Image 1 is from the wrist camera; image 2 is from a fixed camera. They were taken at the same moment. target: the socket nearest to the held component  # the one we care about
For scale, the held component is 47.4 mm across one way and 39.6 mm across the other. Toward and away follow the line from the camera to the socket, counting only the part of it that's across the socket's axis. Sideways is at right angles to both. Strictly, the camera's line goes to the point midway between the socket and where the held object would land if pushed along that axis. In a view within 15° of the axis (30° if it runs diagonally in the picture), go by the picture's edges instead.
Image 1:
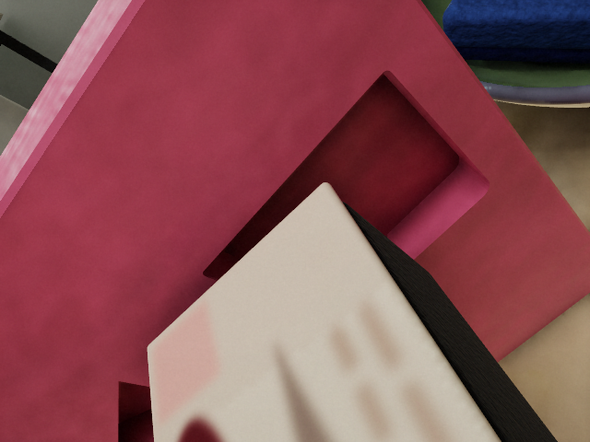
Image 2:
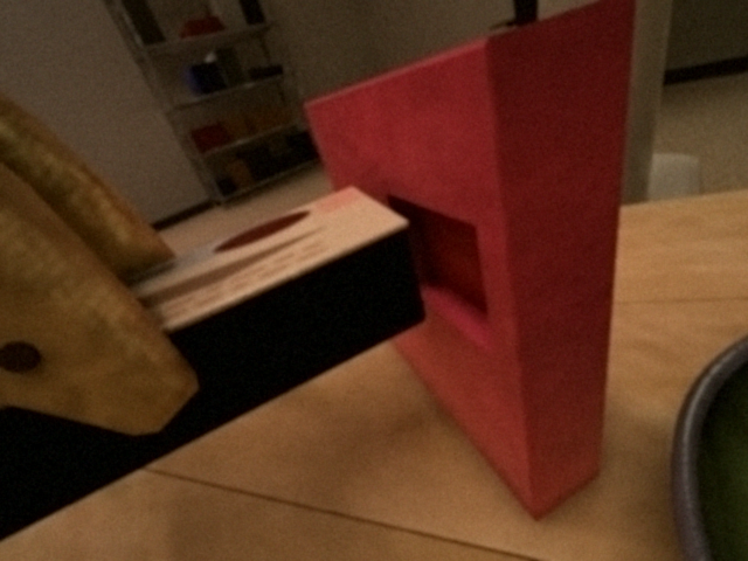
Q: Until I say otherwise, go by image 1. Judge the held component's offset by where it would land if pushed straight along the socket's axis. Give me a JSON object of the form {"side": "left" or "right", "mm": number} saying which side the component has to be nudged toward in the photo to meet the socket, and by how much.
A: {"side": "right", "mm": 19}

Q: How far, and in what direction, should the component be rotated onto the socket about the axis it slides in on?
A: 4 degrees counterclockwise

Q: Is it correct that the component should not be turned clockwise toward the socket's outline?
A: Yes

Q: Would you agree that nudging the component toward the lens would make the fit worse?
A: No

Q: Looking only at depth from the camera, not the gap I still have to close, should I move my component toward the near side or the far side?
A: Toward the near side.
